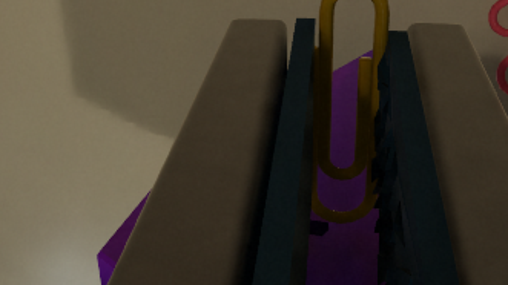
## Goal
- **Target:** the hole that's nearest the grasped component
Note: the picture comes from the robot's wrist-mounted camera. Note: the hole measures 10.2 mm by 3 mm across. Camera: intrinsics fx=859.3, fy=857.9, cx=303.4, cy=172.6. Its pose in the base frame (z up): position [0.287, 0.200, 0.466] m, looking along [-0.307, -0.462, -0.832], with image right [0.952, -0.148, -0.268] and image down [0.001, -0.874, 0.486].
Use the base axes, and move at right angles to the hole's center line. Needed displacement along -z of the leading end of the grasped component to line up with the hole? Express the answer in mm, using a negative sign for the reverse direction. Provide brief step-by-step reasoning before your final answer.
Move right ≈ -6.2 mm, along [0.96, -0.15, -0.26]
Move farther from the camera ≈ 2.8 mm, along [-0.25, 0.04, -0.97]
z: -6.2 × -0.26 + 2.8 × -0.97 = -1.1 mm
So: 1.1

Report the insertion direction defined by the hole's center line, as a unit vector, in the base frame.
[-0.15, -0.99, 0.00]

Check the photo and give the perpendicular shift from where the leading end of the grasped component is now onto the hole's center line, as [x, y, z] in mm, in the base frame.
[-6.6, 1.0, -1.1]

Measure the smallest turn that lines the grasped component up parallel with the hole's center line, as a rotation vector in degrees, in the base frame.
[-1, 0, 1]

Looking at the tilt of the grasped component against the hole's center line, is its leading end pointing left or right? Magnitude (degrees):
left, 1 deg

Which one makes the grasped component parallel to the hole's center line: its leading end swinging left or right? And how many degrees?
right, 1 deg

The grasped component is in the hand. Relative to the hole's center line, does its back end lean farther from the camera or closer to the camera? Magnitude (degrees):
closer, 1 deg

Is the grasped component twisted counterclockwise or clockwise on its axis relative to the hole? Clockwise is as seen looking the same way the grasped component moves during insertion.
counterclockwise

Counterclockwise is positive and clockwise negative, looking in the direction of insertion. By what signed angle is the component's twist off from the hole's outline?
+11°

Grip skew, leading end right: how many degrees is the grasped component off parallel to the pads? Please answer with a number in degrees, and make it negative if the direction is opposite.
0
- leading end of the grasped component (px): (340, 223)
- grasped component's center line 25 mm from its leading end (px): (347, 20)
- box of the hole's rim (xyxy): [246, 211, 328, 235]
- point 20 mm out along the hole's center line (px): (285, 70)
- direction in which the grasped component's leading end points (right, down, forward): [-0.01, 0.85, 0.52]
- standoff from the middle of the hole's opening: 1.9 mm
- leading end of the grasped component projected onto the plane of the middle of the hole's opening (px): (339, 236)
